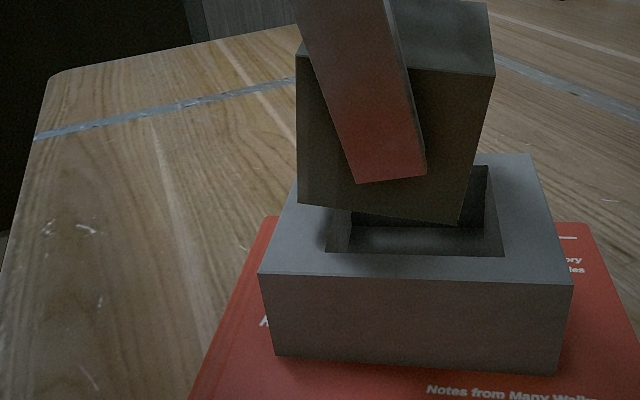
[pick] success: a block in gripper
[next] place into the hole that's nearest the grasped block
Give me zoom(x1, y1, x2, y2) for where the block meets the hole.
zoom(190, 0, 560, 370)
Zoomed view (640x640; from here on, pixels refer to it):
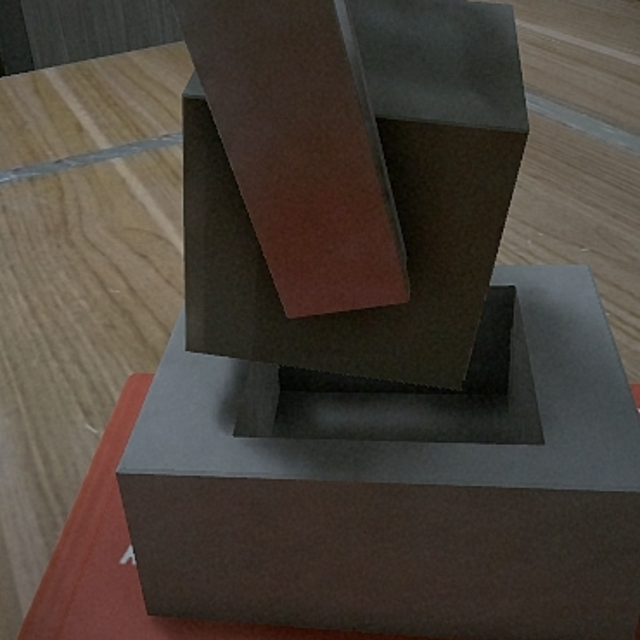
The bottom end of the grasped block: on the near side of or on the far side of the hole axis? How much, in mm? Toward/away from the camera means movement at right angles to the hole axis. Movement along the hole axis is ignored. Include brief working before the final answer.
Bottom at (334, 289), hole at (387, 354)
Gap along the axis ≈ 13.9 mm
Pushed straight in, it lands at (336, 343)
Its miss has a component of 12.5 px to the far side
Scale that way ≈ 2.5 px/mm
Offset = 12.5 / 2.5 = 5.0 mm
Answer: far side, 5.0 mm
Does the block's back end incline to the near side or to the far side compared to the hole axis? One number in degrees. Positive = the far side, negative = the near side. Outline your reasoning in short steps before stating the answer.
If it were straight, the block would be seen about 60° from end-on
It's seen about 54° from end-on
Its back end leans 60 - 54 = 6° to the near side, so its bottom points to the far side
Answer: -6
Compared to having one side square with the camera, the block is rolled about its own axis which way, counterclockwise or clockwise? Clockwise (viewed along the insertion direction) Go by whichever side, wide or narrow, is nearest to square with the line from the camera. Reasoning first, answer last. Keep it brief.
Across its bottom, its midline runs from (212, 273) to (461, 305)
Square to the camera, that would run from (211, 275) to (461, 303)
So it's rolled about 2° clockwise
Answer: clockwise
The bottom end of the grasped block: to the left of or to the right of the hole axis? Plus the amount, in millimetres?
left, 10.9 mm
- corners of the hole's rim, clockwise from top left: (270, 286), (515, 285), (545, 445), (232, 436)
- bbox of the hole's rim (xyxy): [232, 285, 545, 445]
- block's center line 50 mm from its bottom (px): (361, 67)
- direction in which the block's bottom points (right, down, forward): [-0.02, 0.76, 0.65]
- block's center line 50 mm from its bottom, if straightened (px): (324, 56)
